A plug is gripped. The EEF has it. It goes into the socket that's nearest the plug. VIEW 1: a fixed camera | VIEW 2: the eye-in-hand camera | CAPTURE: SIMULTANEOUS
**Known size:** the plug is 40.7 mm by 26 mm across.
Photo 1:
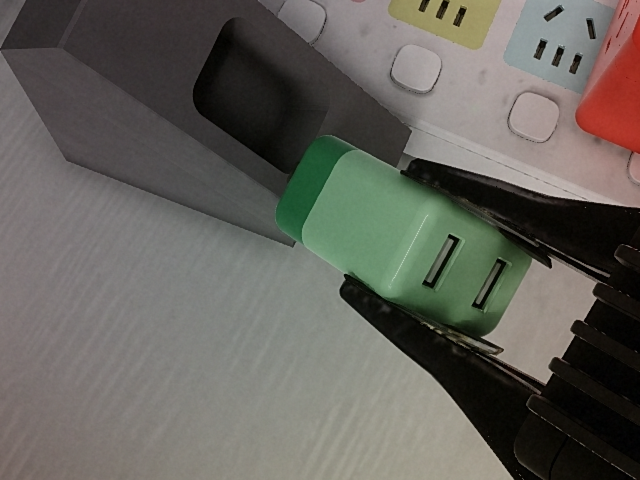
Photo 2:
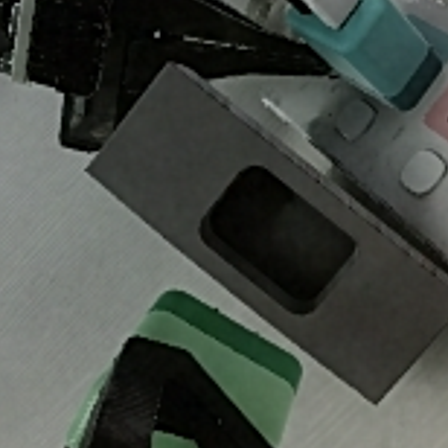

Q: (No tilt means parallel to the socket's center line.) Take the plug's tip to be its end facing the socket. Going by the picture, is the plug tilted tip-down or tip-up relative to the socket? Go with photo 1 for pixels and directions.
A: tip-up
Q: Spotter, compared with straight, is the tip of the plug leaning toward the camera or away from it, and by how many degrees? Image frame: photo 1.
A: Away from the camera, 3°
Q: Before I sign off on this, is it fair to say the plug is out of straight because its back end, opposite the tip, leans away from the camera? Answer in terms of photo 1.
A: No
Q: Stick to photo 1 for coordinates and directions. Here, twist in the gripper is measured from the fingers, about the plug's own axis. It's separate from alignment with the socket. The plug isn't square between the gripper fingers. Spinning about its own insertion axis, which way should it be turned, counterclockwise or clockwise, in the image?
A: clockwise
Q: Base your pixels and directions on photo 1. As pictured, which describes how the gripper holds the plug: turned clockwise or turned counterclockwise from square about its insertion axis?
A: It's held turned counterclockwise from square.
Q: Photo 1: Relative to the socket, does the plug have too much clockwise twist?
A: No.
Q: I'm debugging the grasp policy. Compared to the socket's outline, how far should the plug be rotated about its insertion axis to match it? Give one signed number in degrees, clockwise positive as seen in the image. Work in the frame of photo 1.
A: 8°
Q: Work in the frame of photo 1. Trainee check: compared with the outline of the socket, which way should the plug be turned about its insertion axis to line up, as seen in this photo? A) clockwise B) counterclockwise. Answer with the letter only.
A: A
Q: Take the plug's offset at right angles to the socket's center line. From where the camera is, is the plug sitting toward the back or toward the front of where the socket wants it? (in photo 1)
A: front
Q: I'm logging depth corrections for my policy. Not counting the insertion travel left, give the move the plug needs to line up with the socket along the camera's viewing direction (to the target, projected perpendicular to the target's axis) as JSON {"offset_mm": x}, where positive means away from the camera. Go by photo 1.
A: {"offset_mm": 5.3}
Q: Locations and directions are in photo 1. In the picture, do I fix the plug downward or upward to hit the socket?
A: Fix it upward in the picture.
